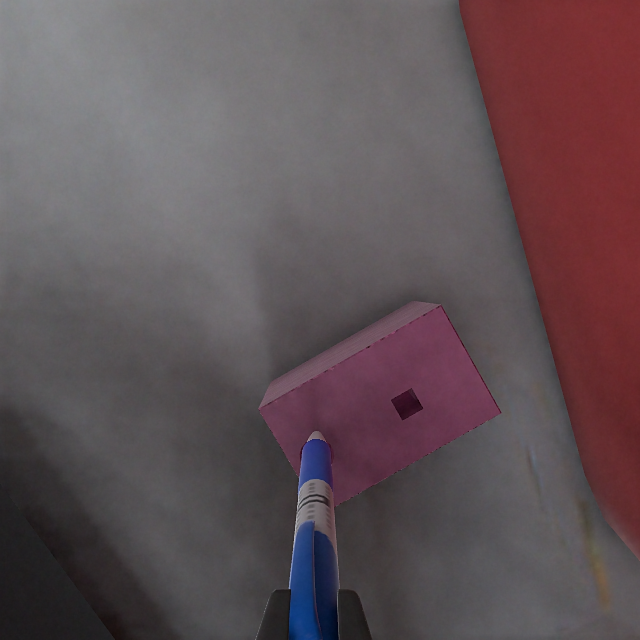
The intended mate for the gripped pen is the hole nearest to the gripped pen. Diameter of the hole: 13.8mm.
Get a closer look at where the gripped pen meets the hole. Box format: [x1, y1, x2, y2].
[240, 370, 370, 500]
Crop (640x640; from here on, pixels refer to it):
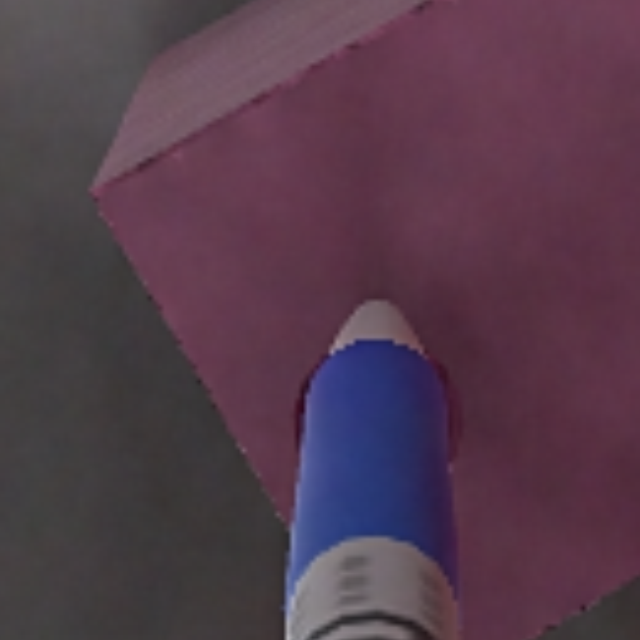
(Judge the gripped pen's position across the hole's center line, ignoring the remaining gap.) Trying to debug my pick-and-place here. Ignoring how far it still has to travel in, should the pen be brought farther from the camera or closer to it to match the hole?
Farther
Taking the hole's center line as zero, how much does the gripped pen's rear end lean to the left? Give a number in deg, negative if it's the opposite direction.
0
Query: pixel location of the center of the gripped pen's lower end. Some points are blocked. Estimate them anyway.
(377, 325)
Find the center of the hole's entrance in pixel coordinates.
(378, 420)
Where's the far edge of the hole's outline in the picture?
(379, 504)
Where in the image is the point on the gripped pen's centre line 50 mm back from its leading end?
(373, 550)
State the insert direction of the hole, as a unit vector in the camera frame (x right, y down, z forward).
[-0.01, -0.06, 1.00]
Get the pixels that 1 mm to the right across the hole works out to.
12.2
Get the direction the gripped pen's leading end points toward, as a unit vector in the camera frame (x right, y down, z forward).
[0.00, -0.06, 1.00]
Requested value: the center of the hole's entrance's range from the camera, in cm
22.1 cm
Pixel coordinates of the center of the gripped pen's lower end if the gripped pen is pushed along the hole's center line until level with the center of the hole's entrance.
(377, 315)
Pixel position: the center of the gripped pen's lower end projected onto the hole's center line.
(378, 432)
